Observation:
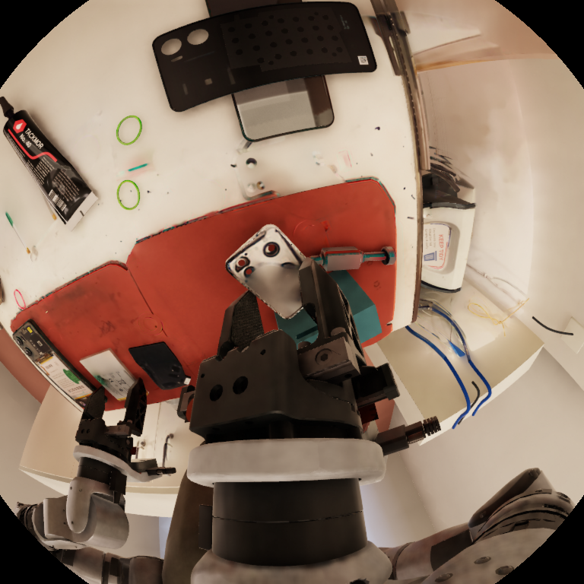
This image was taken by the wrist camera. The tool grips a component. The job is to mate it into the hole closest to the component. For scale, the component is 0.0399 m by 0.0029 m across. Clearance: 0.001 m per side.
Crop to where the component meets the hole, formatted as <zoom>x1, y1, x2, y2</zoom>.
<zoom>190, 160, 420, 390</zoom>
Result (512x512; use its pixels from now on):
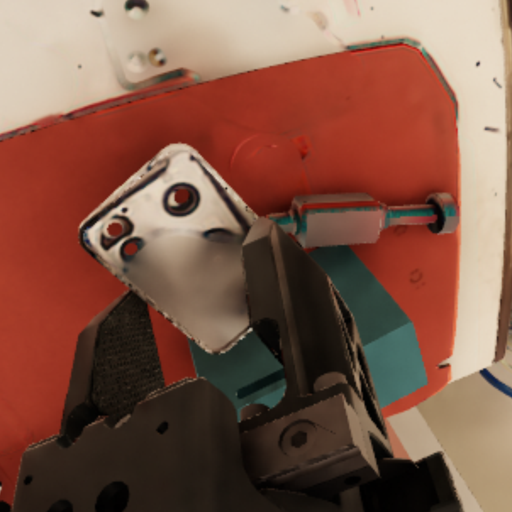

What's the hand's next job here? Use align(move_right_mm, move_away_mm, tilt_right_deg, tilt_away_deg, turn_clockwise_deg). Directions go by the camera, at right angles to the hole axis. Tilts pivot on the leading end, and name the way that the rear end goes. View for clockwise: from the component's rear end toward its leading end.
align(0.5, -0.2, 14, 3, 4)

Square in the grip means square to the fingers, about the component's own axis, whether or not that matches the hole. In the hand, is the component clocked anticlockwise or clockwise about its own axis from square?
Anticlockwise

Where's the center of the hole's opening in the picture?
[291, 368]

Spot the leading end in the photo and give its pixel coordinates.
[263, 318]

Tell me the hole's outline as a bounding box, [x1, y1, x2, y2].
[235, 337, 348, 400]

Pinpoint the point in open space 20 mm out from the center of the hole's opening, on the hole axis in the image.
[270, 328]

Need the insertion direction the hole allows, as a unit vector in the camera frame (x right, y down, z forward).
[0.41, 0.73, 0.55]

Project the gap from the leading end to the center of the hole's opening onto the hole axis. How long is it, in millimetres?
24.9 mm

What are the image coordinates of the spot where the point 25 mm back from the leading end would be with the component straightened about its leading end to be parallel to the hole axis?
[231, 257]
